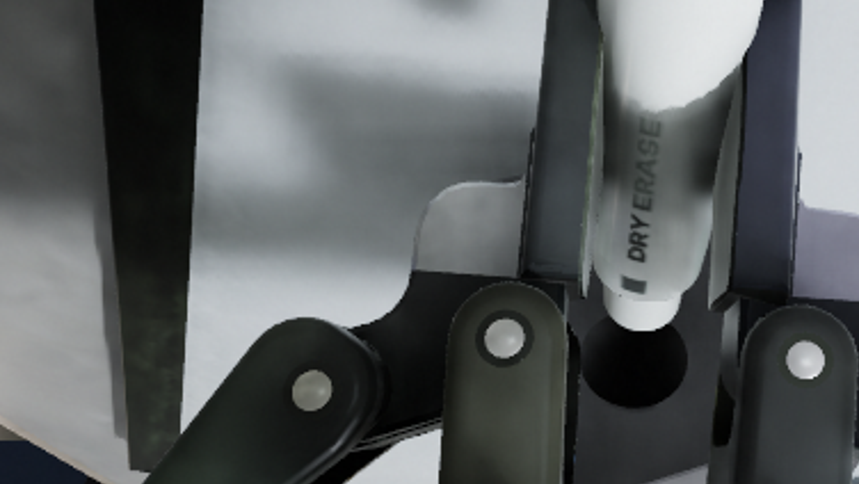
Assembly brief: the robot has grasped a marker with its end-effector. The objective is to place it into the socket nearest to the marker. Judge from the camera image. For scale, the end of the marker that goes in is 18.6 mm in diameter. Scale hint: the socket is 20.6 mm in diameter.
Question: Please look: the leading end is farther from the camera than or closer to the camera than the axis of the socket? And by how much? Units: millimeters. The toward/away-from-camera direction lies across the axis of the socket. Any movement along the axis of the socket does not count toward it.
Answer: farther, 1.9 mm

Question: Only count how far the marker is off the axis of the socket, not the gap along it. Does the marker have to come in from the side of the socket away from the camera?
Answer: Yes

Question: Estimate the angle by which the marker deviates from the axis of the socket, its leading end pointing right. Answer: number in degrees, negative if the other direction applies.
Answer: -1

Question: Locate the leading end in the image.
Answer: (641, 300)

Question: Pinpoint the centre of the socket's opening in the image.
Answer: (633, 357)

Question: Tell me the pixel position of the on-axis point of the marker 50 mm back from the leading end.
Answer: (666, 99)

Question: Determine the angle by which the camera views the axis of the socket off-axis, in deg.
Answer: 28 deg

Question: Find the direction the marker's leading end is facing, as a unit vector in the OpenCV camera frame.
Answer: [-0.08, 0.59, 0.80]

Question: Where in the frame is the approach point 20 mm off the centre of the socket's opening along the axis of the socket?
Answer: (638, 302)

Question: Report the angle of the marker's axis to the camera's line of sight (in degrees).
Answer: 31 deg

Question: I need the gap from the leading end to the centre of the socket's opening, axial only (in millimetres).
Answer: 17.8 mm

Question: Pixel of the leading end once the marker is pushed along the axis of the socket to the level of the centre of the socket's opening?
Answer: (636, 349)

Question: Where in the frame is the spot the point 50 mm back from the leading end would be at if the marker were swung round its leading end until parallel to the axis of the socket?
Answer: (659, 97)
